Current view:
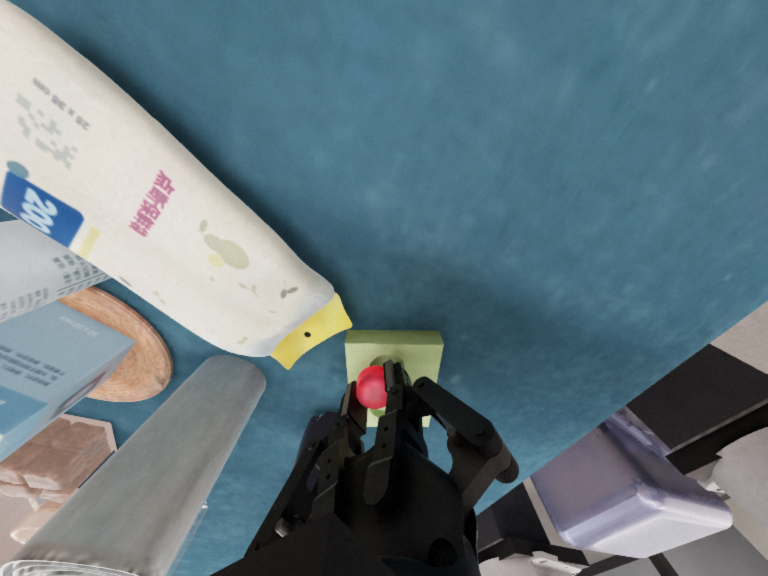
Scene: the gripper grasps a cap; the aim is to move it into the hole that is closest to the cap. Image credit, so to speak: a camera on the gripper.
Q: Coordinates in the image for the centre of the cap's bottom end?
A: (375, 381)

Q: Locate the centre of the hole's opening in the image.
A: (387, 367)

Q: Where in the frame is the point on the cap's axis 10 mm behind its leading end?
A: (375, 389)

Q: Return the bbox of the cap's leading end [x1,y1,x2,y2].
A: [357, 365, 393, 397]

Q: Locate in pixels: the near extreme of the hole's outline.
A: (387, 354)

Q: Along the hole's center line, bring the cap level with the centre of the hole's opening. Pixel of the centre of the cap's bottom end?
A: (375, 365)

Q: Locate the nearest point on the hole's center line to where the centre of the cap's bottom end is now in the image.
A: (387, 384)

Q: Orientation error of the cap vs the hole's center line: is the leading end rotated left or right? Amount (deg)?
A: 1° left

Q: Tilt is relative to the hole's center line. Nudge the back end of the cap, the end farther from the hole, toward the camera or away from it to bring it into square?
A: Away from it

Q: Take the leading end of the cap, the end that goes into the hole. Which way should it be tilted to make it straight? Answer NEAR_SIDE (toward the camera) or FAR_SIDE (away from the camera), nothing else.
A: NEAR_SIDE
